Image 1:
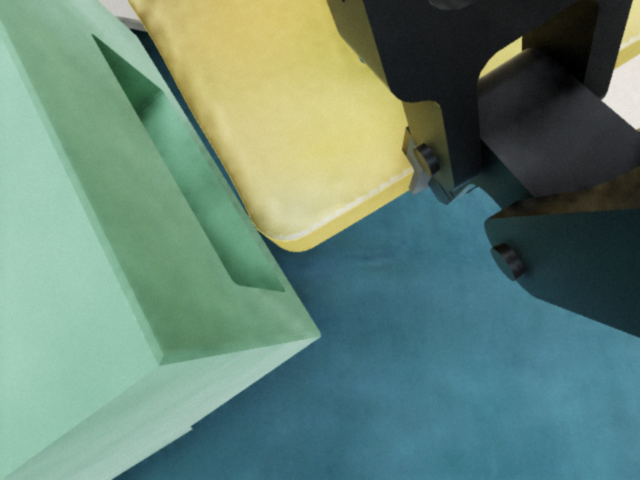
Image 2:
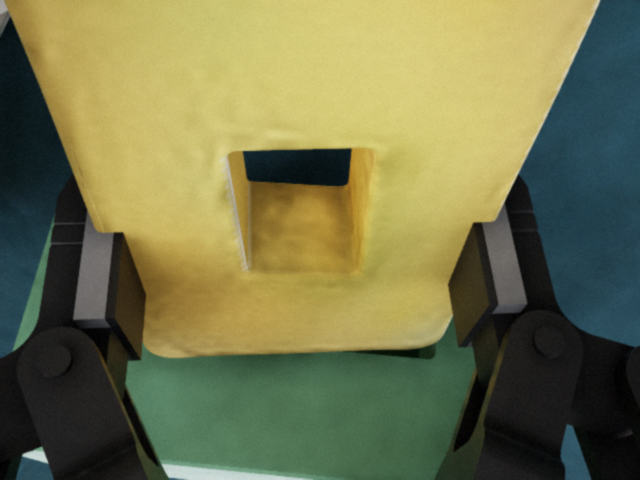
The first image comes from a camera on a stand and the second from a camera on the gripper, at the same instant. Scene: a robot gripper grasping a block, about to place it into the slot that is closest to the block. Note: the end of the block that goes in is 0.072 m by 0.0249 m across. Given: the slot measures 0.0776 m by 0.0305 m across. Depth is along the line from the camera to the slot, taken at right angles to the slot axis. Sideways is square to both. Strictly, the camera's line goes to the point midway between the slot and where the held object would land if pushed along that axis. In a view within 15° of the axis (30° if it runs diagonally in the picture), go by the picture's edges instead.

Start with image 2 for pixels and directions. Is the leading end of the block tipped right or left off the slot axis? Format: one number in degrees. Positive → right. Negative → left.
-5

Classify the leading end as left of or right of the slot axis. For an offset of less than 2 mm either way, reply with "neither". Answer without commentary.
neither

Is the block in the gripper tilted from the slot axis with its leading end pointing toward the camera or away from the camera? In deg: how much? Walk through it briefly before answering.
If it were straight, the block would be seen about 19° from end-on
It's seen about 28° from end-on
Its tail end leans 28 - 19 = 9° away from the camera, so its leading end points toward the camera
Answer: Toward, 9°

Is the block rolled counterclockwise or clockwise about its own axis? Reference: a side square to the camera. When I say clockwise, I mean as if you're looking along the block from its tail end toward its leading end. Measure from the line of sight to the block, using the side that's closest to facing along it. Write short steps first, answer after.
Across its leading end, its midline runs from [167, 316] to [418, 307]
Square to the camera, that would run from [168, 308] to [419, 314]
So it's rolled about 4° counterclockwise
Answer: Counterclockwise

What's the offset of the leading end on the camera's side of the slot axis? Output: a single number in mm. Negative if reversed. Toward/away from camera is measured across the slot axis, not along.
8.7

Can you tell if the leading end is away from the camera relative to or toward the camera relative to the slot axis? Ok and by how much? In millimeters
Toward, 8.7 mm

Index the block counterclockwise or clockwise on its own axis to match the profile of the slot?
Clockwise

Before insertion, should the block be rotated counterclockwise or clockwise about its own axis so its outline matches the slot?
Clockwise
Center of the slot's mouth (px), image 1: [190, 165]
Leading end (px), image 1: [204, 130]
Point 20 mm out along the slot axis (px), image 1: [251, 118]
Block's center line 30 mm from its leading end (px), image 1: [313, 67]
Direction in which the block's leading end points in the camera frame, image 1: [-0.86, 0.51, -0.02]
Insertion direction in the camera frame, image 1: [-0.80, 0.58, 0.12]
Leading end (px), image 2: [294, 311]
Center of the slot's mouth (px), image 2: [296, 293]
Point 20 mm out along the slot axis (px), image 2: [292, 265]
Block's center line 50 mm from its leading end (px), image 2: [298, 190]
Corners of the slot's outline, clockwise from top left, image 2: [170, 232], [437, 255], [435, 359], [148, 333]
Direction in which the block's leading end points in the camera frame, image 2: [-0.05, 0.56, 0.83]
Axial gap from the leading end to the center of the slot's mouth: 10.1 mm
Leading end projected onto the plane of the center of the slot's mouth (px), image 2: [296, 323]
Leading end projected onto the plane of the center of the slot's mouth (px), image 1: [172, 156]
